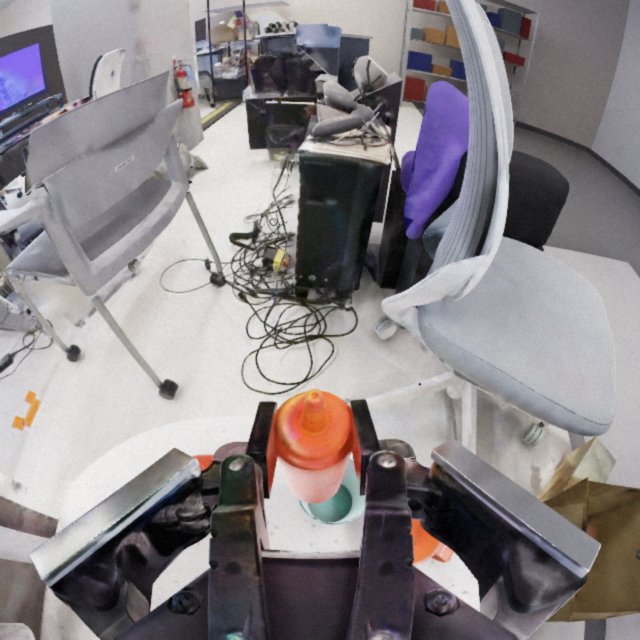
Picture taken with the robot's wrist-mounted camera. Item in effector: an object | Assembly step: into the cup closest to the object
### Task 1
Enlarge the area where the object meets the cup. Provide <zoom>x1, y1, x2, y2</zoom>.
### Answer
<zoom>190, 370, 410, 590</zoom>
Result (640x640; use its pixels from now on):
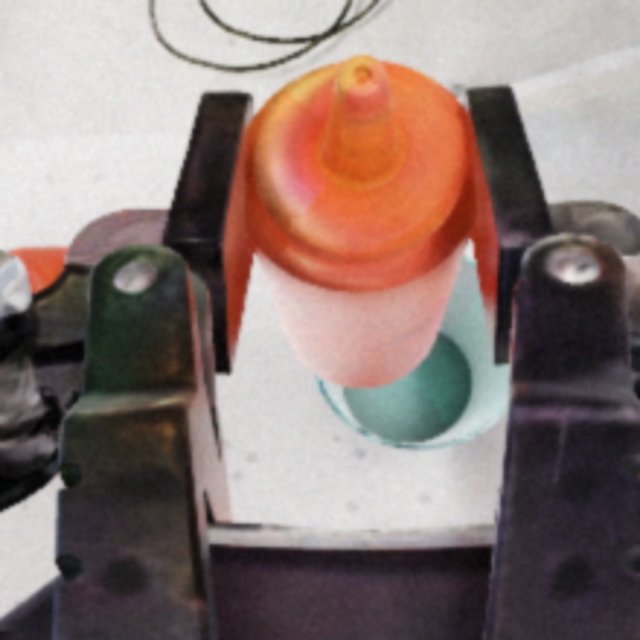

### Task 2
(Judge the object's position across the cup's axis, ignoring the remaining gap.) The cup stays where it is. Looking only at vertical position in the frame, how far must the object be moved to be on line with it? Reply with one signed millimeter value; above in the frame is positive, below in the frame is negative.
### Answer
-7 mm

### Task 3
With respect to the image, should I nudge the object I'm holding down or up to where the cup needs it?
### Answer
down

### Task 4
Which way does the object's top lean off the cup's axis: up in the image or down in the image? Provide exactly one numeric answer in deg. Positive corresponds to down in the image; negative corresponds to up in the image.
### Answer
3

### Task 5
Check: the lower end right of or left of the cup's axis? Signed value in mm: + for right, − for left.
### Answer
-13

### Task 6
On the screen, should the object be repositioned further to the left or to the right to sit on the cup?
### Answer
It should be repositioned further to the right.
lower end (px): [361, 313]
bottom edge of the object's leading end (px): [360, 389]
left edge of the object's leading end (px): [282, 311]
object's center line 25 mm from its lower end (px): [364, 292]
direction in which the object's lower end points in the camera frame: [-0.04, 0.61, 0.79]

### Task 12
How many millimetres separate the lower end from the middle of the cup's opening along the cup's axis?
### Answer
Hard to tell from nearly end-on: roughly 0 to 16 mm. A side view would settle it.
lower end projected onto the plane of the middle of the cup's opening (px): [361, 318]
